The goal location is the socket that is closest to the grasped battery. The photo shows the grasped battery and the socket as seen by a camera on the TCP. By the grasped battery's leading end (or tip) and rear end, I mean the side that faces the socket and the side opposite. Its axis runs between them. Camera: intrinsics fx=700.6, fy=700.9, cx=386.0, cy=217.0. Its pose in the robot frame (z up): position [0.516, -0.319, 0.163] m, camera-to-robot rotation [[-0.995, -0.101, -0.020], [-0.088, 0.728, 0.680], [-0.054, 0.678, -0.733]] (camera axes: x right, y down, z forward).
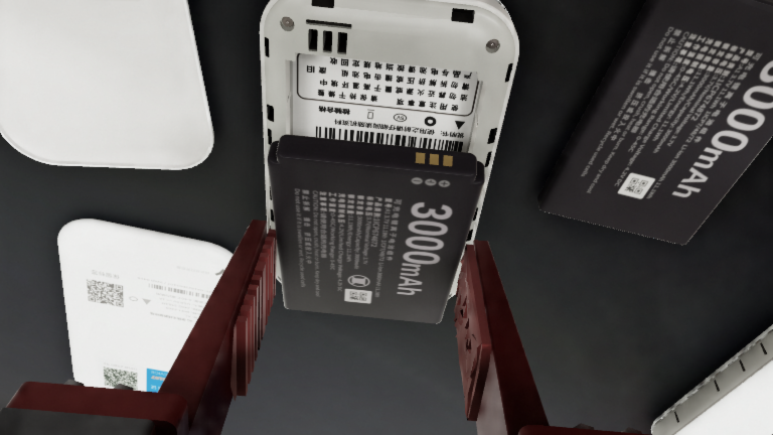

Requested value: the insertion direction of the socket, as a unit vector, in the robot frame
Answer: [0.00, 0.00, -1.00]
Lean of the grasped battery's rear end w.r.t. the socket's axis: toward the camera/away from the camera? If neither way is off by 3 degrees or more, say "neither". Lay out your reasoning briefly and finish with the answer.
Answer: If it were straight, the grasped battery would be seen about 44° from end-on
It's seen about 58° from end-on
Its rear end leans 58 - 44 = 14° away from the camera, so its leading end points toward the camera
Answer: Away
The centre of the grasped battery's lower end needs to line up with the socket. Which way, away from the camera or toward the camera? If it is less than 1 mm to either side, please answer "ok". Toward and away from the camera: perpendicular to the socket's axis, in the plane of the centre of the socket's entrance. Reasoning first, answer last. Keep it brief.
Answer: Leading end at [370, 233], socket at [375, 183]
Gap along the axis ≈ 14.6 mm
Pushed straight in, it lands at [374, 197]
Its miss has a component of 13.1 px away from the camera
Scale that way ≈ 2.72 px/mm
Offset = 13.1 / 2.72 = 4.8 mm
Answer: Toward
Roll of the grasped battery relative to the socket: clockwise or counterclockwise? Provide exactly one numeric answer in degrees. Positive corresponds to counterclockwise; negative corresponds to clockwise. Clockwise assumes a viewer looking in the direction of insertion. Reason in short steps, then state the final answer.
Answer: Across its leading end, its midline runs from [279, 223] to [460, 242]
Matched to the socket, that would run from [279, 223] to [460, 242]
So it's rolled about 0°
Answer: 0
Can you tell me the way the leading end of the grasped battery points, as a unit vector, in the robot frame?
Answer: [0.00, -0.23, -0.97]
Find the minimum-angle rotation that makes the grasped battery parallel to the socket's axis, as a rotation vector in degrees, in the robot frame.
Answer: [13, 0, 0]
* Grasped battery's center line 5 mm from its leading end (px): [368, 249]
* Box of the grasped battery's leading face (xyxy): [269, 130, 487, 305]
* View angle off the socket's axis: 40 degrees
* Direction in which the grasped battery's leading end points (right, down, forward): [0.07, -0.83, 0.56]
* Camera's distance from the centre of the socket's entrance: 19.4 cm
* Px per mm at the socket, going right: 3.6
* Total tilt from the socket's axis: 13 degrees
